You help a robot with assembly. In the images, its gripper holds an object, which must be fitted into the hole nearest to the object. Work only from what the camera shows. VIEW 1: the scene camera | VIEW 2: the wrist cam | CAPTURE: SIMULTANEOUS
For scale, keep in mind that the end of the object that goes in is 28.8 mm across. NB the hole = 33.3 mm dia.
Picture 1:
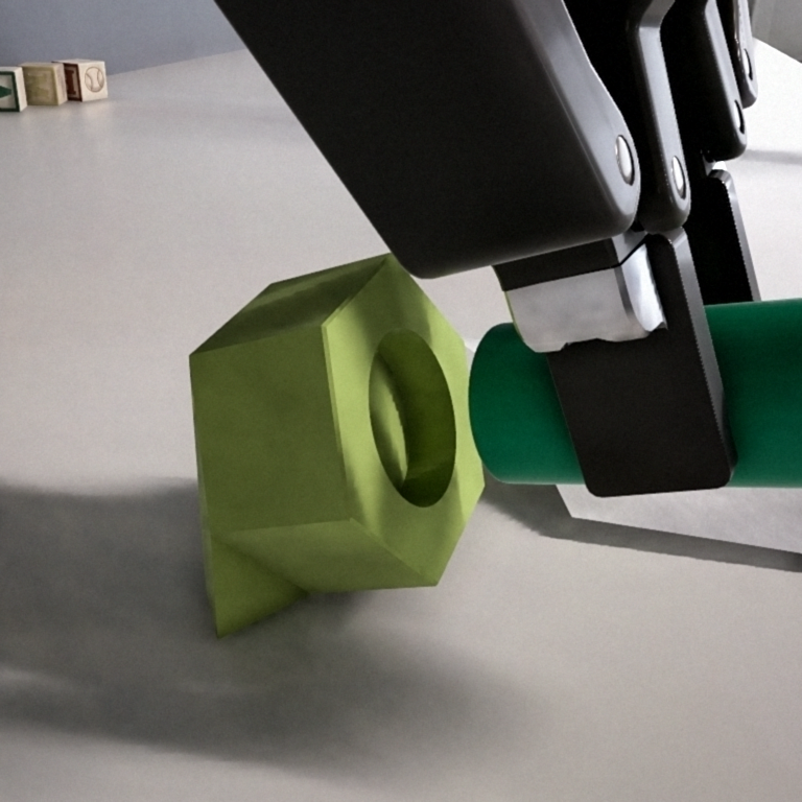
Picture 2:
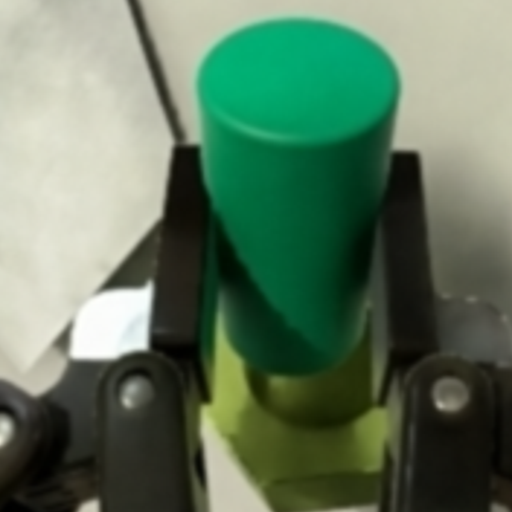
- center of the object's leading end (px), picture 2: (292, 317)
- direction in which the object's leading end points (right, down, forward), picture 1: [-0.85, 0.03, 0.53]
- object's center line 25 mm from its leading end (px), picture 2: (294, 238)
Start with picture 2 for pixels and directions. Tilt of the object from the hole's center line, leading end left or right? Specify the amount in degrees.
6° left
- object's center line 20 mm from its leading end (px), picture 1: (609, 399)
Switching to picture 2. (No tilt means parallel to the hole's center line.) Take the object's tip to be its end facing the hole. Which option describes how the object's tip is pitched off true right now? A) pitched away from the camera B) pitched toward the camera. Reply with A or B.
B
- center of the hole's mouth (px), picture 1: (416, 416)
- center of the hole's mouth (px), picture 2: (318, 357)
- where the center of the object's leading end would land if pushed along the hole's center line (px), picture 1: (427, 415)
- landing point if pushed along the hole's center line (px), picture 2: (299, 351)
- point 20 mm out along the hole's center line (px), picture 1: (517, 400)
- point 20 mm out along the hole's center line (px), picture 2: (312, 312)
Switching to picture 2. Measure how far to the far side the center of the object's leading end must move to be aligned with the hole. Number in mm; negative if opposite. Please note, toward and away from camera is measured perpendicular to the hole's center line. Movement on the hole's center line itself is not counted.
-2.2
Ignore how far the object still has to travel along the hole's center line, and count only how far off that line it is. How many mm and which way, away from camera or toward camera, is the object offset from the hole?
2.2 mm away from the camera.
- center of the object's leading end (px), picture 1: (502, 403)
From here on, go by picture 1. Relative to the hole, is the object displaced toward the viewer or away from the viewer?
Away from the viewer
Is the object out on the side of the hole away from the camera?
Yes
